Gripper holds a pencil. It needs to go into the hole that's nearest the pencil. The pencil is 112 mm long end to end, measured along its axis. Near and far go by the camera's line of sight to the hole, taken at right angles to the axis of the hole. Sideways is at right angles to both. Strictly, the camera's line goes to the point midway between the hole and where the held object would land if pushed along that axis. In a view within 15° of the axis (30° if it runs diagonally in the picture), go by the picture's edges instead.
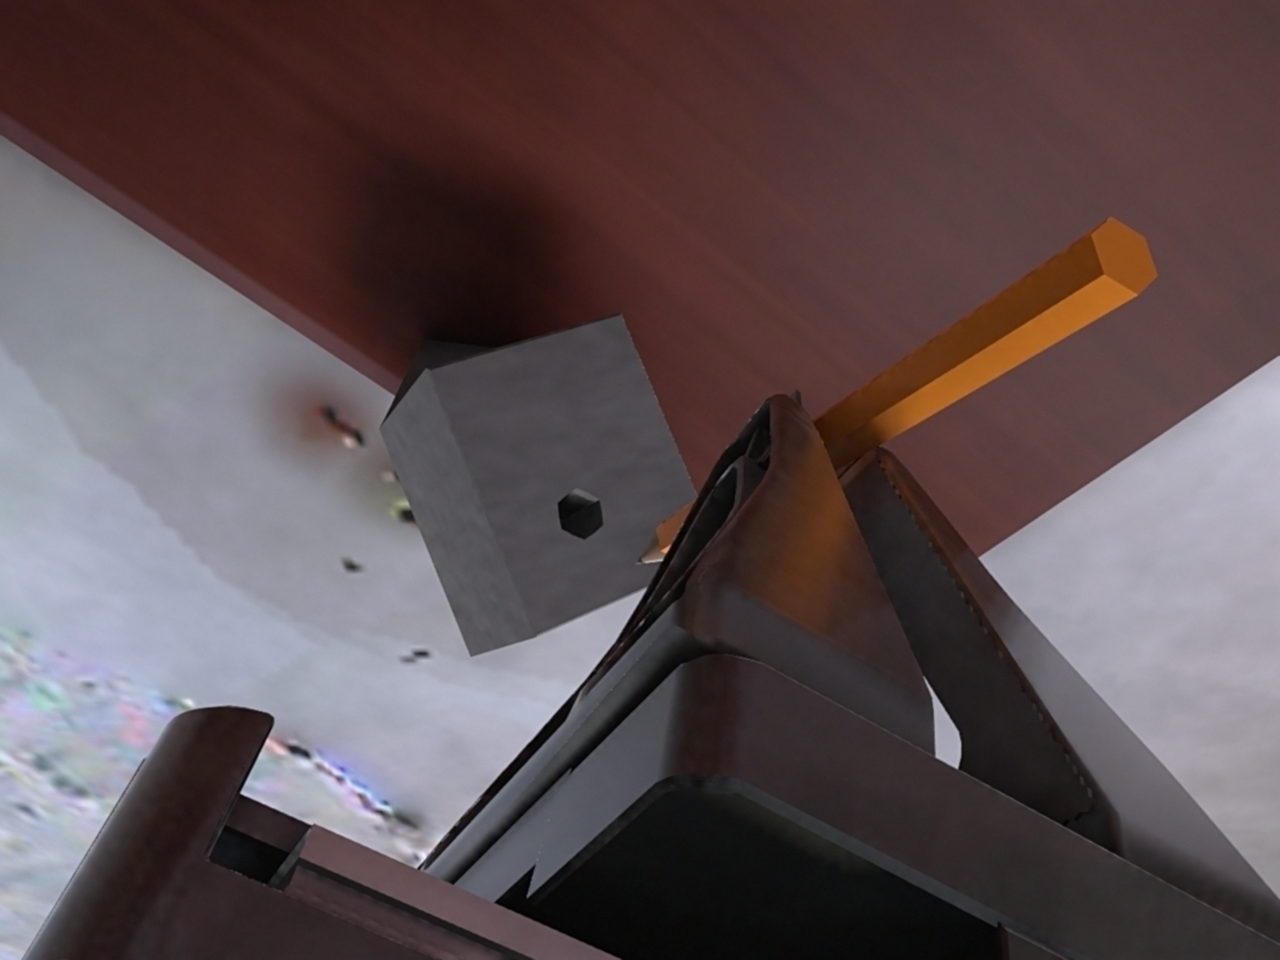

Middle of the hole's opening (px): (580, 514)
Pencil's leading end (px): (636, 563)
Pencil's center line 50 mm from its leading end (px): (777, 474)
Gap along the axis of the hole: 15.1 mm
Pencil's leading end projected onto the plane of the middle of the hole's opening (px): (603, 575)
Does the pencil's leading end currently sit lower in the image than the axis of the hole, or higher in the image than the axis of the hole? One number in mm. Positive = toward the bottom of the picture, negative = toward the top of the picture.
12.6
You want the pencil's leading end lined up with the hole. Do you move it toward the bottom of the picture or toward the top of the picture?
Up
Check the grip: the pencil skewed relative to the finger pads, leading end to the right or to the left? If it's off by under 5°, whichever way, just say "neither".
neither
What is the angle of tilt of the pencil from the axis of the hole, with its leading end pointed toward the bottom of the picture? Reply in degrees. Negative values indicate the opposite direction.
5
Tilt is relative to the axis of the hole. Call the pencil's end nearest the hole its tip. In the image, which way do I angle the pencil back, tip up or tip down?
Tip up
